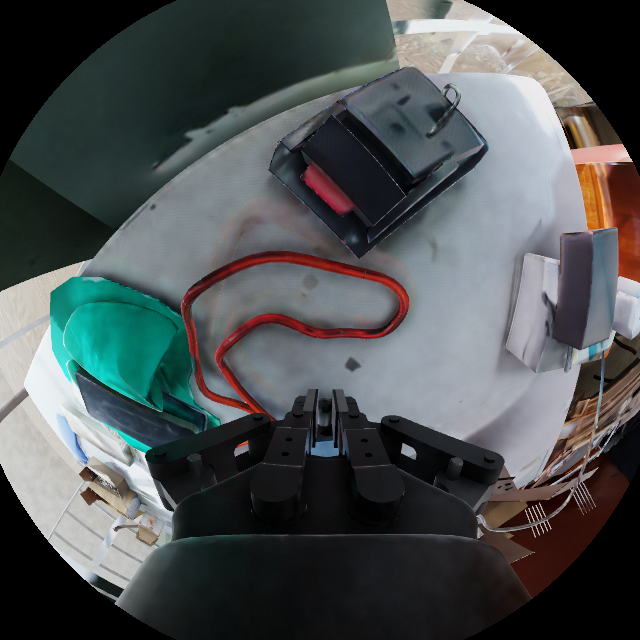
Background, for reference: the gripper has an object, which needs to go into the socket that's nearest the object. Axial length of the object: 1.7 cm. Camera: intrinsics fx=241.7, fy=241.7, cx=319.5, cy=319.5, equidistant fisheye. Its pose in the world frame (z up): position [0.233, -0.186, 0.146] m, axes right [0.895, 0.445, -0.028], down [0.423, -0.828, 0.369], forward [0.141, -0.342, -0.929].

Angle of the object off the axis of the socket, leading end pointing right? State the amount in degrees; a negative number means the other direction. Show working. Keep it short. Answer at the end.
Leading end at [324, 423]
10 mm back along its center line: [325, 411]
If it were straight, that would be at [325, 412]
The difference has a component of 0.1 px left
At about 1.55 px/mm, that's 0.1 / 1.55 = 0.1 mm
Its rear end leans asin(0.1 / 10) = 1° that way, so its leading end points right
Final answer: +1

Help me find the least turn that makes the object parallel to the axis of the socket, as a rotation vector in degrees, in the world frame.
[8, 4, 0]

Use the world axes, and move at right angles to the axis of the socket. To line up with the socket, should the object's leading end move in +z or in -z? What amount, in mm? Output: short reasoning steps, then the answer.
Move right ≈ 2.1 mm, along [0.90, 0.43, 0.02]
Move away from the camera ≈ -2.4 mm, along [0.02, 0.01, -1.00]
z: 2.1 × 0.02 + -2.4 × -1.0 = 2.4 mm
Final answer: +z, 2.4 mm

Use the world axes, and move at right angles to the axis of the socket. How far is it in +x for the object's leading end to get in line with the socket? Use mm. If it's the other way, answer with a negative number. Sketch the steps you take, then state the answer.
Move right ≈ 2.1 mm, along [0.90, 0.43, 0.02]
Move away from the camera ≈ -2.4 mm, along [0.02, 0.01, -1.00]
x: 2.1 × 0.9 + -2.4 × 0.02 = 1.8 mm
Final answer: +1.8

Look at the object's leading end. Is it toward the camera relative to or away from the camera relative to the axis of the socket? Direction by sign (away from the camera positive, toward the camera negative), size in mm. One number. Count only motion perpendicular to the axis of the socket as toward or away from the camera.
+2.4

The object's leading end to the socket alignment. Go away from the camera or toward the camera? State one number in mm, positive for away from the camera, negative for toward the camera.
-2.4

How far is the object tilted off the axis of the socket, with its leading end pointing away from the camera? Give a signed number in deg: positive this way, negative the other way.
-9

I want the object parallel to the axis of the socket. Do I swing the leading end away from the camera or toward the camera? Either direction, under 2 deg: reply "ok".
away

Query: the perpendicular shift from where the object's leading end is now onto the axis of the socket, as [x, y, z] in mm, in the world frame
[1.8, 0.9, 2.4]

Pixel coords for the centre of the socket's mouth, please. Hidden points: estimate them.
[327, 428]

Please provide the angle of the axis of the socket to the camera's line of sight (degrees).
43 deg

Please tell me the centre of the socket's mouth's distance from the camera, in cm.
16.7 cm

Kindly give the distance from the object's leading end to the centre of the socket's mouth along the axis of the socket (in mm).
2.6 mm

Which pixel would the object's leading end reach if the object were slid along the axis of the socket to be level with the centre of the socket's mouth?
[324, 425]
